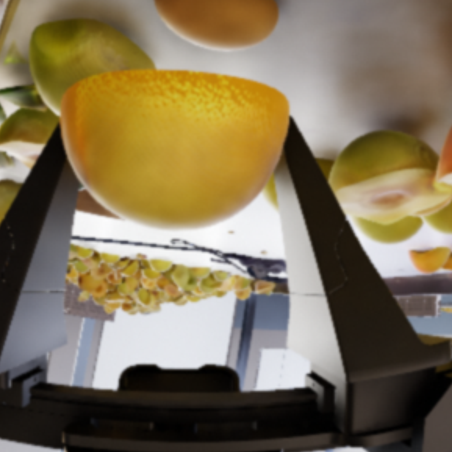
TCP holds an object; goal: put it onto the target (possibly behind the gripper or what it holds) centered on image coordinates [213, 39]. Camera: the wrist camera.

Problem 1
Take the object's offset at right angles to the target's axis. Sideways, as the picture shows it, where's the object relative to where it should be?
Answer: Too far left

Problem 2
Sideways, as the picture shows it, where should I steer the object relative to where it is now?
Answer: Further right

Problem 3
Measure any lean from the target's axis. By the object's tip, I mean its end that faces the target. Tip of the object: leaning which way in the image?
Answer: Left

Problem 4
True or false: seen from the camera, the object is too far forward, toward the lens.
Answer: False

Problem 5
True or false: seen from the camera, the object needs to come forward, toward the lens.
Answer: True

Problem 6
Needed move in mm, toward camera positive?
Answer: 9.8 mm
